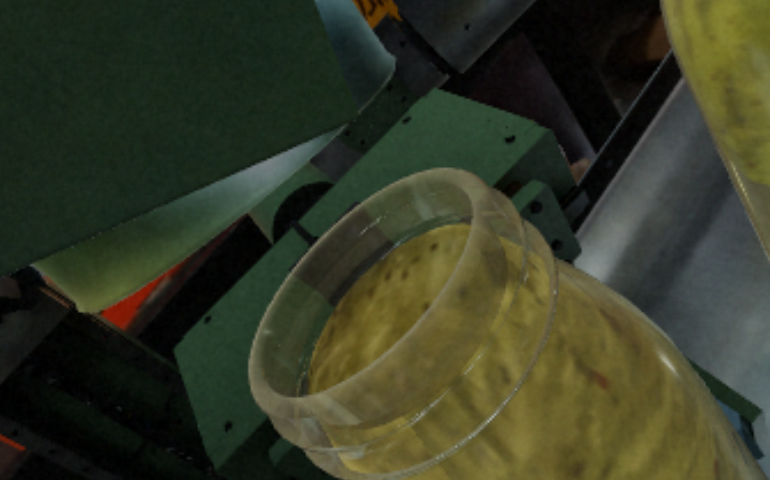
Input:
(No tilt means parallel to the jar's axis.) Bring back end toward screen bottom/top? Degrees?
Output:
Toward screen bottom, 6°
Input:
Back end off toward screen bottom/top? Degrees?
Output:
Toward screen top, 6°
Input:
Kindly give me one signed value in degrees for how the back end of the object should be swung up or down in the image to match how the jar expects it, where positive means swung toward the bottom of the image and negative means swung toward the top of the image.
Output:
+6°
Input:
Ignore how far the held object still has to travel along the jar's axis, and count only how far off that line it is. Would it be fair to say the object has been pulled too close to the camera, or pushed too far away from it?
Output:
pushed
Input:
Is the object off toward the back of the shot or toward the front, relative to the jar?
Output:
Toward the back
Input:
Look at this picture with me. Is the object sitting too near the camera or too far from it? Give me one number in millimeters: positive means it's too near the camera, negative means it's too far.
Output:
-7.1 mm
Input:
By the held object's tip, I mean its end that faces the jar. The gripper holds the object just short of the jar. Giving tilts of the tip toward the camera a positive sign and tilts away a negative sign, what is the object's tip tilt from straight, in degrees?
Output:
+4°
